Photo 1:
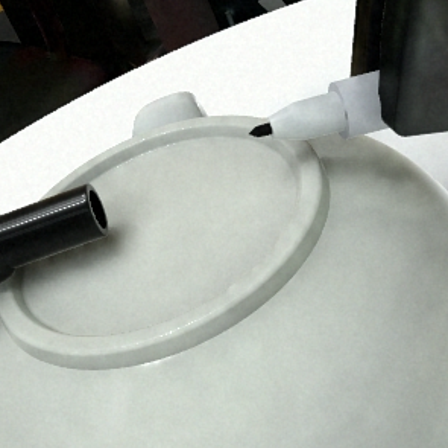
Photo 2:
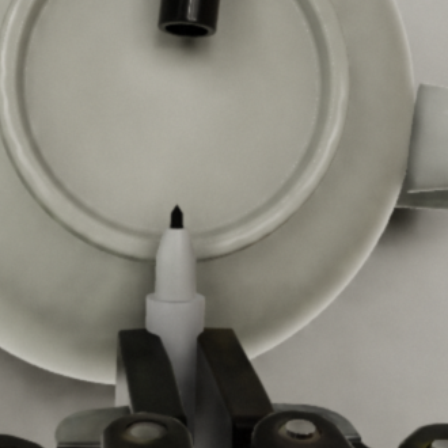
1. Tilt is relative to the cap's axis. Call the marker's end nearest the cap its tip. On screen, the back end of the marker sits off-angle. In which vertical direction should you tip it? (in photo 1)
Up

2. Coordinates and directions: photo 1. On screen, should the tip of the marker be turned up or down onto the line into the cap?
down

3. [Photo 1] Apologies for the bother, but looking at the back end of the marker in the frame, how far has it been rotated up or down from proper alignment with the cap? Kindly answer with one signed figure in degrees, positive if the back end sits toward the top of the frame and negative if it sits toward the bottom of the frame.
-6°

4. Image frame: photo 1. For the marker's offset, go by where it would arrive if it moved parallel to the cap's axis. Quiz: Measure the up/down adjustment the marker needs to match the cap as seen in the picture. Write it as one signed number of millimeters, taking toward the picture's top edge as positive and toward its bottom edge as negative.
-3.4 mm

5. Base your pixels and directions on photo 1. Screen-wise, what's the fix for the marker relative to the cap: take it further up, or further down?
Take it further down on the screen.

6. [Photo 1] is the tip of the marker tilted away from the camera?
no

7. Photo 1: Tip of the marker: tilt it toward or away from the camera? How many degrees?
Away, 12°
